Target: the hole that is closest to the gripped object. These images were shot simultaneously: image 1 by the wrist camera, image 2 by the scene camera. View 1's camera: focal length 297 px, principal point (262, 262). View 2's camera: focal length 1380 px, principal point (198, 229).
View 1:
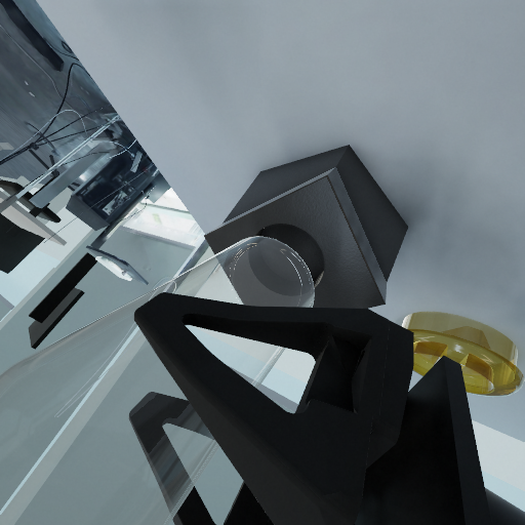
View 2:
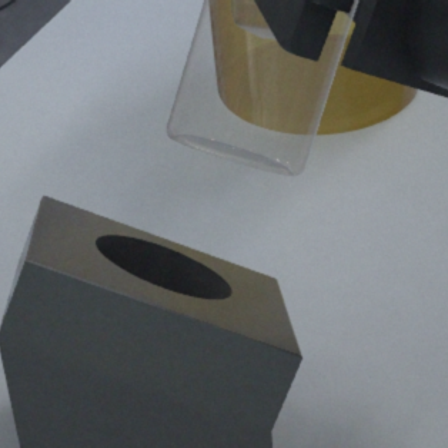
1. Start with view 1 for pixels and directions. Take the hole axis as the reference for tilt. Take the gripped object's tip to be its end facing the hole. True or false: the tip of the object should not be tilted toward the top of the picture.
False
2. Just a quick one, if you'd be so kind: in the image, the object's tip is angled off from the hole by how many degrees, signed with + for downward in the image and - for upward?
+3°
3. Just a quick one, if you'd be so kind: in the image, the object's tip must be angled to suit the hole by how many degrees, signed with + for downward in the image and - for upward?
-3°
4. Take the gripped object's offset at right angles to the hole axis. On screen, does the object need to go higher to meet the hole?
No
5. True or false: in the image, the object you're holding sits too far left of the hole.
False
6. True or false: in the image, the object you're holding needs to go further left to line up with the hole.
True
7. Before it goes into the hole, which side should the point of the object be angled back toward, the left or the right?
It should be angled back toward the left.
